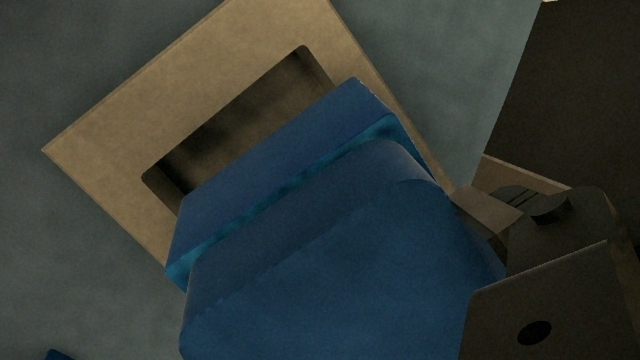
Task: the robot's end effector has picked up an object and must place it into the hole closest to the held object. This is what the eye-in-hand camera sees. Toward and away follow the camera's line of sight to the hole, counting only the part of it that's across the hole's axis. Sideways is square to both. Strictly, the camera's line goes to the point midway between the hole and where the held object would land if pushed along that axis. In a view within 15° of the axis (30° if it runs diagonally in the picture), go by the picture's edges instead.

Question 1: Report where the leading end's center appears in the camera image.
[325, 214]
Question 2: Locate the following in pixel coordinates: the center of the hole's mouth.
[286, 187]
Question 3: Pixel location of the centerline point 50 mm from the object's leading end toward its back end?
[361, 319]
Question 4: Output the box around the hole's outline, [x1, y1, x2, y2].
[136, 42, 415, 313]
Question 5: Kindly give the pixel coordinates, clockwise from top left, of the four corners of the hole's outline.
[136, 176], [303, 42], [415, 196], [271, 313]
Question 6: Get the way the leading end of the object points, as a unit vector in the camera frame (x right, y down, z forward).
[-0.15, -0.40, 0.90]
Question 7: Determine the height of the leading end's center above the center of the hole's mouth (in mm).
7.6 mm
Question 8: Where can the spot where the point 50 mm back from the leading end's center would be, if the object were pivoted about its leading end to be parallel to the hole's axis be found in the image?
[376, 290]
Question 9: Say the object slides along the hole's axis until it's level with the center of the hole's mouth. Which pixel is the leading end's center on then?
[319, 207]
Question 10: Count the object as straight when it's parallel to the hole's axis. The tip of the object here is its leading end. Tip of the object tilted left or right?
Right
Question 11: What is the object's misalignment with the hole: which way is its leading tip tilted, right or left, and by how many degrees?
Right, 7 degrees
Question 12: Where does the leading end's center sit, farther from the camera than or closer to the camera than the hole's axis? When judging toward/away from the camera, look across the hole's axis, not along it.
Farther
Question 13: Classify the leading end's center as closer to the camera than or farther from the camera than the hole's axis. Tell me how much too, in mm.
Farther, 12.1 mm
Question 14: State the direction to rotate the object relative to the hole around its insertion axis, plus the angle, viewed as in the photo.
counterclockwise, 2°
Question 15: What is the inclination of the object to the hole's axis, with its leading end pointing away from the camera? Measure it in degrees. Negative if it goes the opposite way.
-5
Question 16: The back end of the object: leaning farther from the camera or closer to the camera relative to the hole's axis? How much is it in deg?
Farther, 5°
